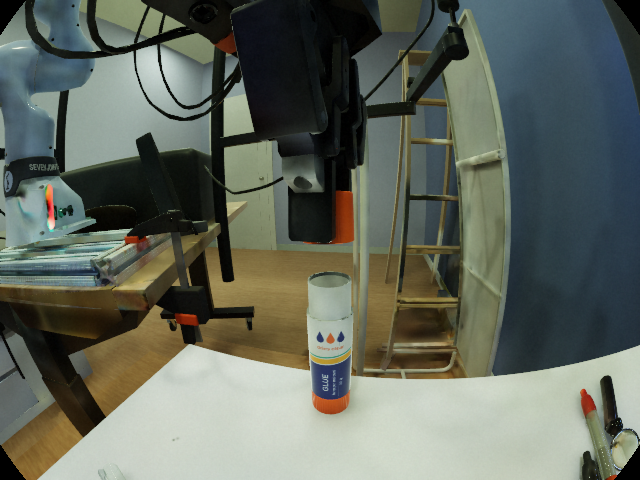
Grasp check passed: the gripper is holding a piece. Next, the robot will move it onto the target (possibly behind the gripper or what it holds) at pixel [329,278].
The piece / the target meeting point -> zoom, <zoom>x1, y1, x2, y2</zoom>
<zoom>290, 200, 390, 300</zoom>
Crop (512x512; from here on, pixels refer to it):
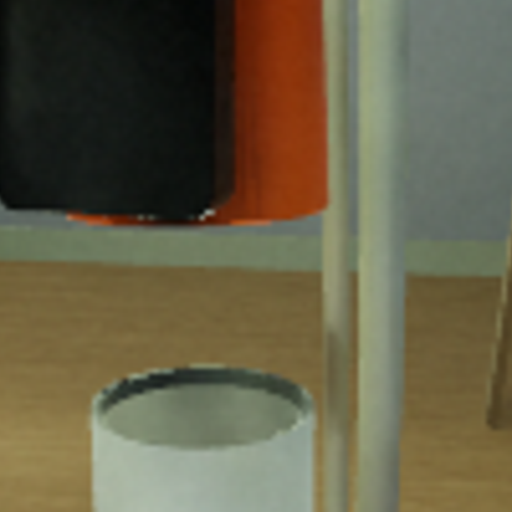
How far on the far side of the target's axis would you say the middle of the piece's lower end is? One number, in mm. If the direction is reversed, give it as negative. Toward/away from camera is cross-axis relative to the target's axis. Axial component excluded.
-0.1
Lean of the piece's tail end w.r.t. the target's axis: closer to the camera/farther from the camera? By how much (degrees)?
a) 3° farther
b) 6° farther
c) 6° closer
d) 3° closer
b
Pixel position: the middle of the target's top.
[202, 404]
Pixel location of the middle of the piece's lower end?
[195, 208]
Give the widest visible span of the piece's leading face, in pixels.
269 px
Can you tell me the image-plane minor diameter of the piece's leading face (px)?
35 px
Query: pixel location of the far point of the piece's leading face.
[195, 192]
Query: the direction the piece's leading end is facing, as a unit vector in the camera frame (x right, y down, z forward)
[0.03, 0.99, 0.12]
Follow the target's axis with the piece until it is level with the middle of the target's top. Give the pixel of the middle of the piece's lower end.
[199, 404]
